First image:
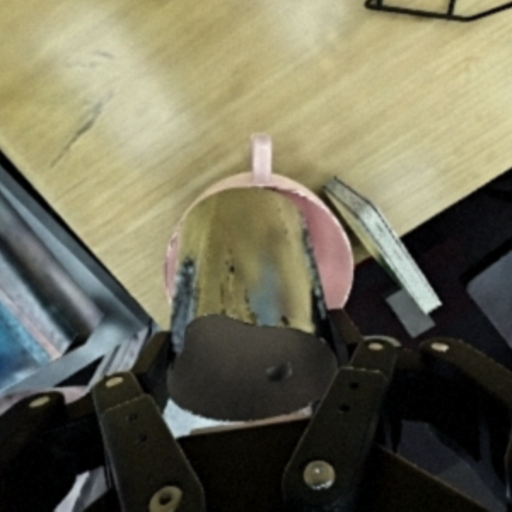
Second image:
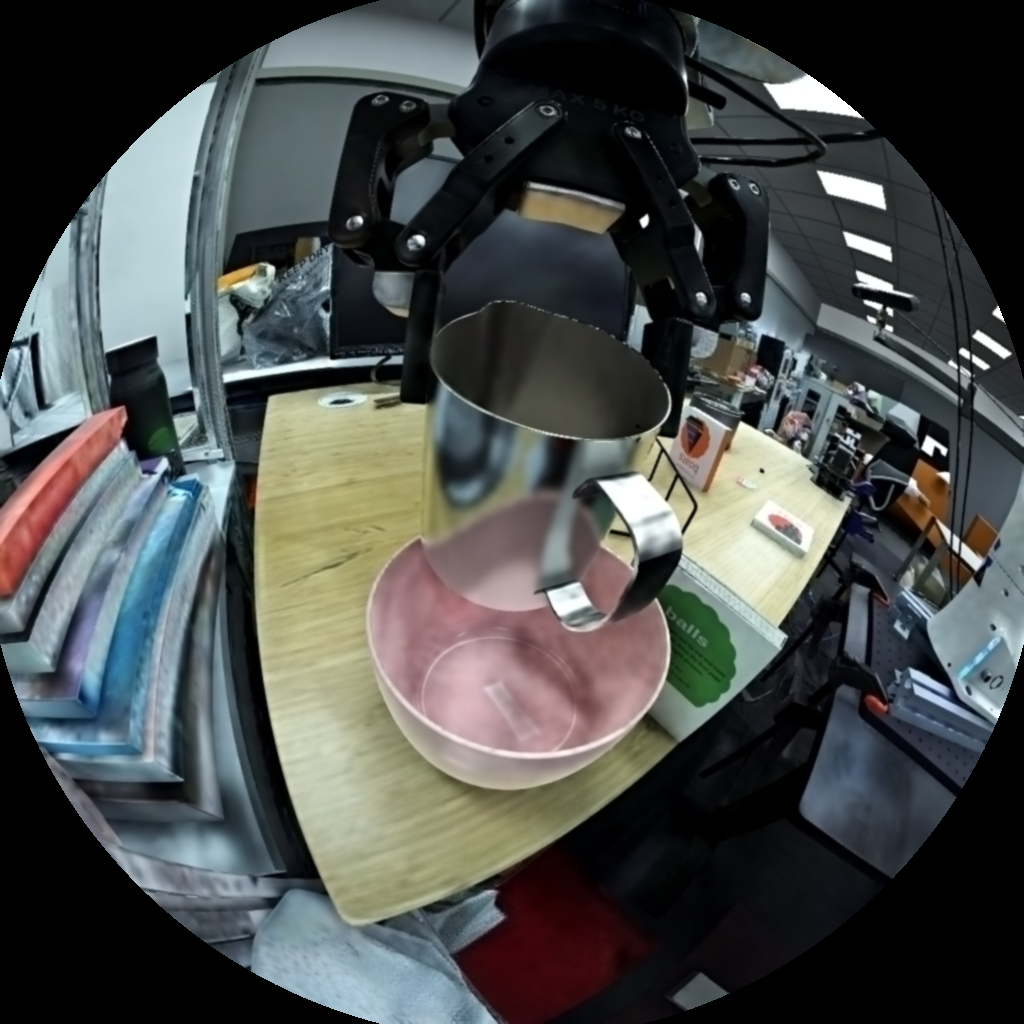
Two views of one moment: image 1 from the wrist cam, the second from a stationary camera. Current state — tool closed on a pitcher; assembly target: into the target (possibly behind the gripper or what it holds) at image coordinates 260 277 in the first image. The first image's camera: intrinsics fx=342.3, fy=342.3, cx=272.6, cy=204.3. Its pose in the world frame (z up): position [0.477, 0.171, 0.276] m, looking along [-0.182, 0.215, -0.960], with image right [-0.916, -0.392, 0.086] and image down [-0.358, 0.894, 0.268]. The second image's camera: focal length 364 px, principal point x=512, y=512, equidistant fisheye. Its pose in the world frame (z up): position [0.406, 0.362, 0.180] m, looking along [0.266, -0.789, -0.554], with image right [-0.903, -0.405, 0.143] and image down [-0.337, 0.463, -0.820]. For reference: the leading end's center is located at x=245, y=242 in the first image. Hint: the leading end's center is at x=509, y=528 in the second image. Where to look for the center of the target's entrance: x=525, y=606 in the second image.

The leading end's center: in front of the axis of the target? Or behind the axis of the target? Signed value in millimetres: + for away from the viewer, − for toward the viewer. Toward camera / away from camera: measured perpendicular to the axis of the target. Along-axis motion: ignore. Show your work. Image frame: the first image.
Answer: The first image: leading end at x=245, y=242, target at x=260, y=277
The second image: leading end at x=509, y=528, target at x=525, y=606
Let g be the gap along the axis, d the offset away from the first image's camera, and s the offset to the right in the first image
s ≈ -7.9 mm
In the first image it looks -21.2 mm out along the axis: 0.46 g + 0.89 d + 0.03 s = -21.2
In the second image it looks 31.0 mm out along the axis: 0.67 g - 0.72 d + 0.18 s = 31.0
Solving: g = 14.8 mm, d = -31.2 mm
=> -31.2

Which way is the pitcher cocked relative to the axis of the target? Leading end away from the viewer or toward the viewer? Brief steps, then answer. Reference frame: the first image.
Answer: Leading end at x=245, y=242
50 mm back along its center line: x=250, y=310
If it were straight, that would be at x=246, y=283
The difference has a component of 30.8 px away from the viewer
At about 1.92 px/mm, that's 30.8 / 1.92 = 16.0 mm
Its tail end leans asin(16.0 / 50) = 19° that way, so its leading end points toward the viewer
=> toward
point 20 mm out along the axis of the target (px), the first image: x=262, y=292
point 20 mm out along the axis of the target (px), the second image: x=534, y=570
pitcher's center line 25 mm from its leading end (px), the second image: x=518, y=492
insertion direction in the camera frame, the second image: [-0.14, 0.82, 0.55]
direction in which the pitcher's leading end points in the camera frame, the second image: [-0.16, 0.59, 0.79]
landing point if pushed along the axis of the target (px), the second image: x=504, y=553
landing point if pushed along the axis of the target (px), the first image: x=245, y=233

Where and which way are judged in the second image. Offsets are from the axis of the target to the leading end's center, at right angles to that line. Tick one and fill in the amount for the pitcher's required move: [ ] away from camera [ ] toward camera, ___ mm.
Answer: Toward camera, 29.5 mm
